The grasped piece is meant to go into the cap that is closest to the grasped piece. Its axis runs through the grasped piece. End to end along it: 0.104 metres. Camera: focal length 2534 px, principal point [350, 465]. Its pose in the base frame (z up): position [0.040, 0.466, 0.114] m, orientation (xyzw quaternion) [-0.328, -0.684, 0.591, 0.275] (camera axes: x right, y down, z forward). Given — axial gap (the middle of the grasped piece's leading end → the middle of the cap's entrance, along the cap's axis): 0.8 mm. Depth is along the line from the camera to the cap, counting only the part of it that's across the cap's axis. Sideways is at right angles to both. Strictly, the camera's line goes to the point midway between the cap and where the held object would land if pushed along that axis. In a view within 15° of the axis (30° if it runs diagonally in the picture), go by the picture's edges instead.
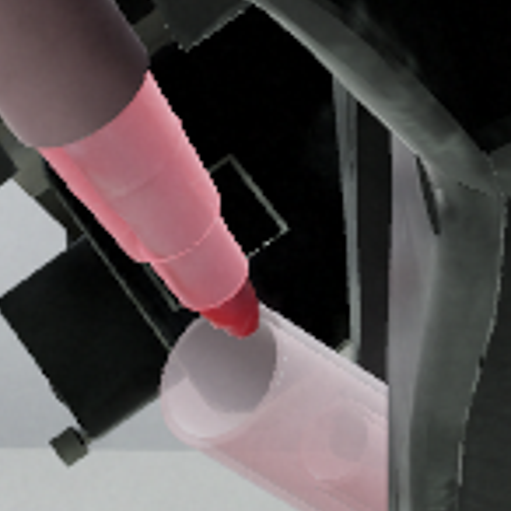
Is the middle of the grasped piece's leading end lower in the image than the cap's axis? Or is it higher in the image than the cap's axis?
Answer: Higher
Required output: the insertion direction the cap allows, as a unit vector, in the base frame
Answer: [-0.89, 0.00, -0.46]
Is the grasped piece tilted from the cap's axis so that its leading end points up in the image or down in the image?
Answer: Down
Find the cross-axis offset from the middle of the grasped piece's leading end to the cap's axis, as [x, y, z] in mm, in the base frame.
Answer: [1.6, -2.5, -3.0]
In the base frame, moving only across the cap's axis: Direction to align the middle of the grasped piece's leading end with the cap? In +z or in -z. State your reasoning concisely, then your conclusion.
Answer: Move down in the image ≈ 4.1 mm, along [0.43, -0.35, -0.83]
Move away from the camera ≈ 1.1 mm, along [-0.16, -0.94, 0.31]
z: 4.1 × -0.83 + 1.1 × 0.31 = -3.1 mm
Answer: -z
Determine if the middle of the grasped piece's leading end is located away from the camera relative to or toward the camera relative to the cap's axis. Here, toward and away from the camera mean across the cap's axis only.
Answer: Toward
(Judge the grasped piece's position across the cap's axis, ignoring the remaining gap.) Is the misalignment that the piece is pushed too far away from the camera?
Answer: No
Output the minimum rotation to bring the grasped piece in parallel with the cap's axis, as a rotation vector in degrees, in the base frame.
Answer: [1, 18, -1]
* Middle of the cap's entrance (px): [221, 372]
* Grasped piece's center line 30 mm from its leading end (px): [56, 54]
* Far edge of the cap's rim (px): [181, 346]
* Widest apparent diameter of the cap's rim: 136 px
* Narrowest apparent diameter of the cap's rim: 96 px
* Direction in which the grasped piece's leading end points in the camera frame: [0.44, 0.62, 0.66]
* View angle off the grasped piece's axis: 53°
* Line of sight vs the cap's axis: 45°
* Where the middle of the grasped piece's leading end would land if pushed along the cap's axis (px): [257, 334]
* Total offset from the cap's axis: 4.2 mm
